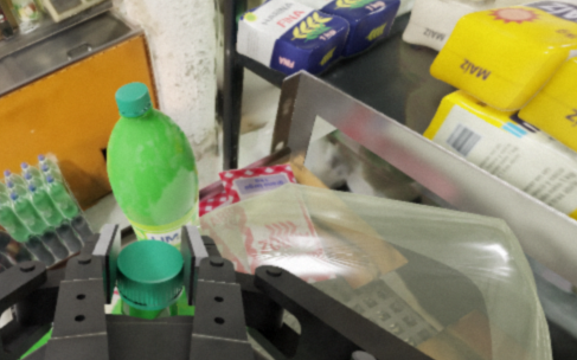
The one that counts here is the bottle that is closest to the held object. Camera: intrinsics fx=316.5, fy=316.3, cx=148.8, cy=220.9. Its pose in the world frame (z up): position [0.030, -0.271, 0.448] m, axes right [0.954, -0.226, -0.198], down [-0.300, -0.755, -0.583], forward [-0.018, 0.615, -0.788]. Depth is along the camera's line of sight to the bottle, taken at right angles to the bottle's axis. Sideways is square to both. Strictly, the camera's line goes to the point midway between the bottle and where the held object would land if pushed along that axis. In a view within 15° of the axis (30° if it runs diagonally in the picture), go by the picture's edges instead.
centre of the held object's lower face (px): (150, 284)
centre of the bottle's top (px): (143, 300)
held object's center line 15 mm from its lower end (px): (150, 260)
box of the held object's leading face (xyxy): [117, 262, 182, 310]
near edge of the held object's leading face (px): (165, 308)
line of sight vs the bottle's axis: 26°
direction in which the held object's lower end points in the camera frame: [0.00, 0.83, 0.56]
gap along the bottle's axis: 18.7 mm
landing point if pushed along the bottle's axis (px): (157, 299)
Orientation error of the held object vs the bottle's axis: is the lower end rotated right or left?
left
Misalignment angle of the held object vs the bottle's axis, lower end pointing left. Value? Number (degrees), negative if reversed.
18
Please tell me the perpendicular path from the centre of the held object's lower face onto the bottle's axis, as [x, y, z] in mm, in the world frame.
[-7.2, 1.9, 0.0]
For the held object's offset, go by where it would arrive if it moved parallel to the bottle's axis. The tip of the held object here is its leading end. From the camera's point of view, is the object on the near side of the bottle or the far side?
The near side.
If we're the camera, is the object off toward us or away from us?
toward us
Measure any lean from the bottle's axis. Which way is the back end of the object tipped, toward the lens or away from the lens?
Away from the lens
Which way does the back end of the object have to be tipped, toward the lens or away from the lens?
Toward the lens
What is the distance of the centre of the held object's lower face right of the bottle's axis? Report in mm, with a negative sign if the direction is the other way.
6.7
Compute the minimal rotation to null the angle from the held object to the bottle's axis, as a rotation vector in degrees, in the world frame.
[17, -15, 0]
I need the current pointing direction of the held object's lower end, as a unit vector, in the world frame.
[-0.26, -0.28, -0.92]
